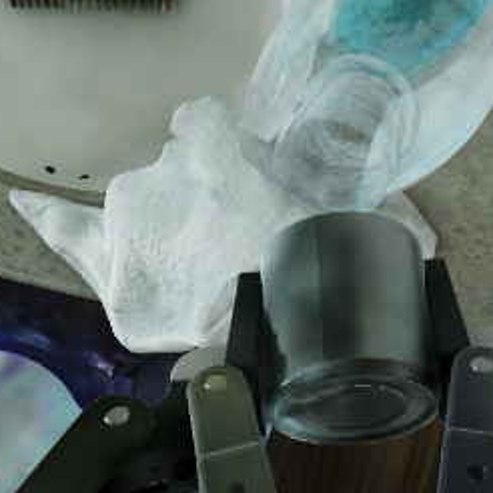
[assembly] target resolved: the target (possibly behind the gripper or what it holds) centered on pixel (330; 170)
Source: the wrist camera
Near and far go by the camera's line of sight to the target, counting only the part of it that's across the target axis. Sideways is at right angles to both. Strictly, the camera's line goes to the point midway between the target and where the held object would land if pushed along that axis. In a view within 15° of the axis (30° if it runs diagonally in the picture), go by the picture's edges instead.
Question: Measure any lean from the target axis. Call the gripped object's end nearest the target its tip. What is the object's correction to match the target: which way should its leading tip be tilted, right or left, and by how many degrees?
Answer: Right, 21 degrees
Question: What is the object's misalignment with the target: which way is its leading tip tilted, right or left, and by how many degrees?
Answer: Left, 21 degrees
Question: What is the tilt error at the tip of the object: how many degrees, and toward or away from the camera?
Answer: 15° toward the camera
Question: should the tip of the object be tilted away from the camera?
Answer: yes
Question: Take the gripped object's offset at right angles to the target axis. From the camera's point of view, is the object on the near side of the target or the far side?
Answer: The far side.
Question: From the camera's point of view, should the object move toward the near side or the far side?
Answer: Toward the near side.
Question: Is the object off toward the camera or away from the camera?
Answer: away from the camera
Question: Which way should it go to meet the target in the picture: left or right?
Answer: Left
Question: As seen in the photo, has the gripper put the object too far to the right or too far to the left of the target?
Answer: It has put it too far to the right.
